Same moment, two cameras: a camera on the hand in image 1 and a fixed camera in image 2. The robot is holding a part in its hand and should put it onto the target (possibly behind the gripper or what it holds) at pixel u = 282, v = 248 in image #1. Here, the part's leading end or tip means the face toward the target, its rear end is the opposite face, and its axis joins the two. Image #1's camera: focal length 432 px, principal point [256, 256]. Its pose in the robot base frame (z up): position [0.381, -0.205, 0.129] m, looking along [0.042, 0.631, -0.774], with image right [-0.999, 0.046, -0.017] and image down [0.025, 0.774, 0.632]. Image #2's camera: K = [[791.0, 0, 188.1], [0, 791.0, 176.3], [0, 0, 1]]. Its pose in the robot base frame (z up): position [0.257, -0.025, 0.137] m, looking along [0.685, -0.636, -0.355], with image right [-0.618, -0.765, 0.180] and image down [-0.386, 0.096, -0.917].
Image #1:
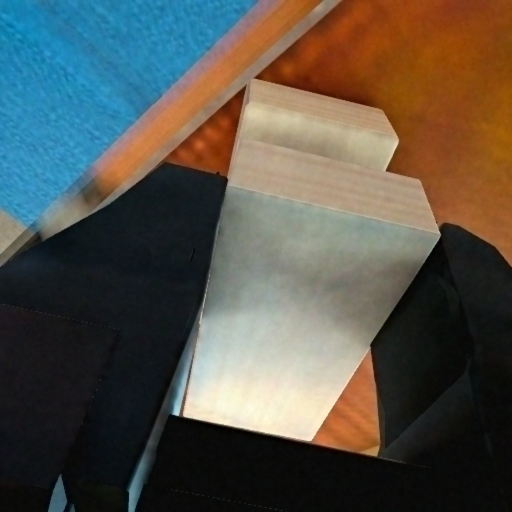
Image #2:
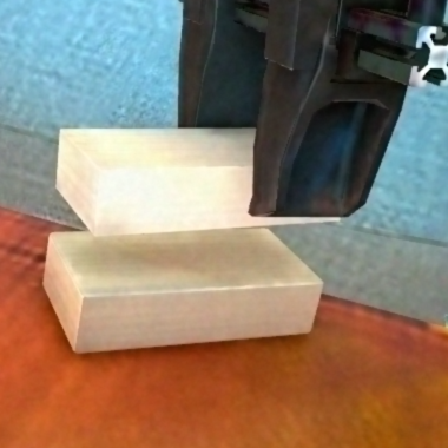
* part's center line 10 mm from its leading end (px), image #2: [203, 164]
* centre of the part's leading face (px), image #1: [283, 290]

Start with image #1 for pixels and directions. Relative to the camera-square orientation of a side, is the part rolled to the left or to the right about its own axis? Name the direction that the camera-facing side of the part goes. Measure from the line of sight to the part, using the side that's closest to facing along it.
right

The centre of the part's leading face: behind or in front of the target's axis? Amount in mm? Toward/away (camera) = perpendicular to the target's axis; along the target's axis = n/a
0.1 mm in front
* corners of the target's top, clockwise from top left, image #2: [46, 230], [268, 226], [327, 282], [82, 297]

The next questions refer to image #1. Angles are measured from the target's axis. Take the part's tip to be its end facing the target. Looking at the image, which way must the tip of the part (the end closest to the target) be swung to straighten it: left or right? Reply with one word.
left

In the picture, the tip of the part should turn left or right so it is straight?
left
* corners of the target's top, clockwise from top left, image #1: [244, 100], [403, 137], [306, 344], [196, 326]
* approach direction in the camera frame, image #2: [-0.18, 0.92, 0.35]
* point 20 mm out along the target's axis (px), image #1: [285, 313]

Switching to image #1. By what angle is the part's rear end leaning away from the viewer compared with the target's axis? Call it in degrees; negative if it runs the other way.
1
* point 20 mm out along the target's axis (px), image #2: [203, 180]
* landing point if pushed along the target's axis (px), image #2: [188, 256]
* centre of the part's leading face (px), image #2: [198, 204]

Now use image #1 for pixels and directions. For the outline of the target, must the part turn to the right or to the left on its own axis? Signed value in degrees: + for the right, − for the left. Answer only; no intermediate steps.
1
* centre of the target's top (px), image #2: [187, 256]
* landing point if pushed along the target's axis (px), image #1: [281, 248]
